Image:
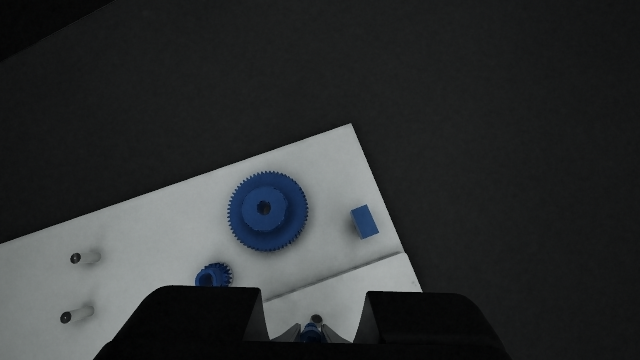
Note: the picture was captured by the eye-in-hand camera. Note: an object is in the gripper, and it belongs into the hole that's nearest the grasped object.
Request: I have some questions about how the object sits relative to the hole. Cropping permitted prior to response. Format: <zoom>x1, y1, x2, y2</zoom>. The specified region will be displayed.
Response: <zoom>280, 260, 380, 360</zoom>
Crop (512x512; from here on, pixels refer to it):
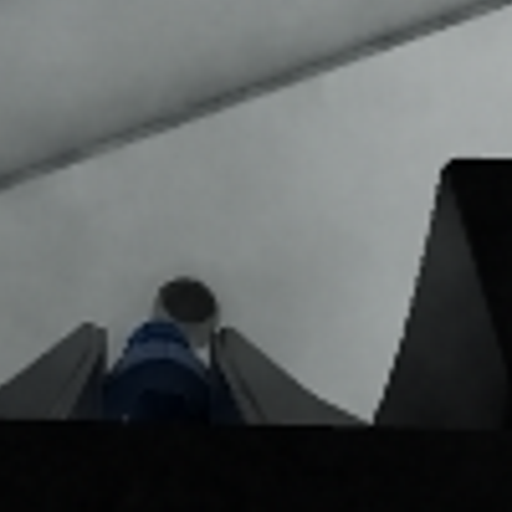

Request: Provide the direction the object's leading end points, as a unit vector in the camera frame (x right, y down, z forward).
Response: [-0.02, 0.29, 0.96]

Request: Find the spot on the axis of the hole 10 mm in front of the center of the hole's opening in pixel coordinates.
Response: (179, 337)

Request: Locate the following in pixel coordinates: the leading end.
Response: (157, 356)

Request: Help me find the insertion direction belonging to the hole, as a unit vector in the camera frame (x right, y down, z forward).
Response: [0.05, 0.24, 0.97]

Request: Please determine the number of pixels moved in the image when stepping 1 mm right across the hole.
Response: 7.5

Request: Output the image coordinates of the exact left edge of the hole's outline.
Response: (150, 315)

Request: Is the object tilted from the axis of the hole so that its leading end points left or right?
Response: left

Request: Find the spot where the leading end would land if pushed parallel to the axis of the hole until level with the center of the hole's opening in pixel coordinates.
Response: (168, 317)

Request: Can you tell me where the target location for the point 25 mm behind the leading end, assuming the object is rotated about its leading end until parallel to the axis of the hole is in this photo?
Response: (137, 428)

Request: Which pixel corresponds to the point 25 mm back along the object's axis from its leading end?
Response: (154, 414)

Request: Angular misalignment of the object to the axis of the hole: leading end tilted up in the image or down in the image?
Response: down

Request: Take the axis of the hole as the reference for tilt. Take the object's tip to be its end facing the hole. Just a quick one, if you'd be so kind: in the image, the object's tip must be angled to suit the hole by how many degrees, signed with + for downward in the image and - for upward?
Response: -2.8°

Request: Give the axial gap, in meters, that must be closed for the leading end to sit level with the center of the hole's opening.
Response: Unclear from nearly end-on: probably 0.0100 to 0.0320 m. A look from the side would settle it.

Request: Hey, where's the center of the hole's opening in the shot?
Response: (184, 316)
